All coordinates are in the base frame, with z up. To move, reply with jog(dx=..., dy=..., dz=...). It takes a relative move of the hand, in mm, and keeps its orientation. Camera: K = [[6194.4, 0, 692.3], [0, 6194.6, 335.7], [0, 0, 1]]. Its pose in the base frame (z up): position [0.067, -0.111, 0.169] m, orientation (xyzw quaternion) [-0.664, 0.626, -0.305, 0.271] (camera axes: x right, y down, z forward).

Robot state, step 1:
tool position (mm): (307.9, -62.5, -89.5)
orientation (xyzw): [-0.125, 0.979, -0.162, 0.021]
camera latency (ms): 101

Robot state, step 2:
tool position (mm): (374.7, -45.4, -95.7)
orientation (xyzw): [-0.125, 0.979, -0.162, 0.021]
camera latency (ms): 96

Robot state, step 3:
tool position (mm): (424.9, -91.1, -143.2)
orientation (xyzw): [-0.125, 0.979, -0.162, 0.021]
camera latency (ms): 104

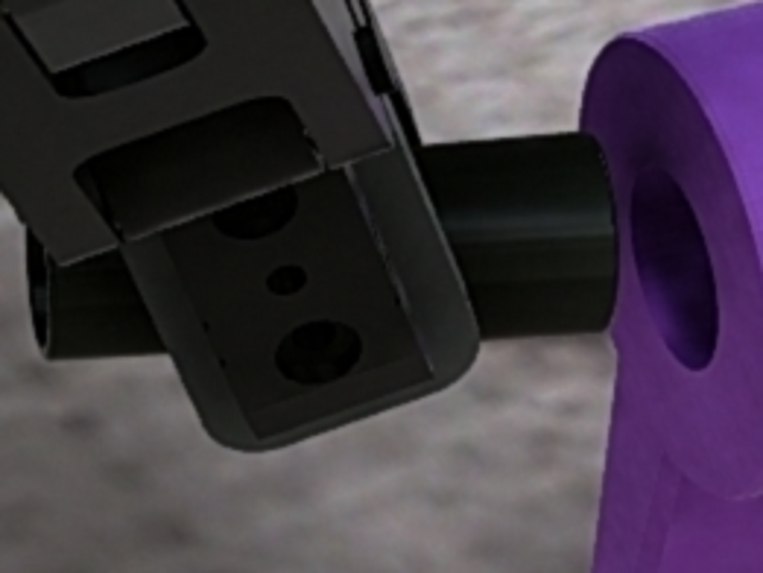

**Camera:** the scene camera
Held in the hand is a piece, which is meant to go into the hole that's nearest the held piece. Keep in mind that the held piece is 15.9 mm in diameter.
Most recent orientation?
[-0.125, 0.979, -0.162, 0.021]
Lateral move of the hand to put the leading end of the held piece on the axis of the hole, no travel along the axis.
jog(dx=-2.4, dy=-1.2, dz=-3.2)
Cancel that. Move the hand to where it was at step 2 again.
jog(dx=-50.2, dy=45.7, dz=47.5)
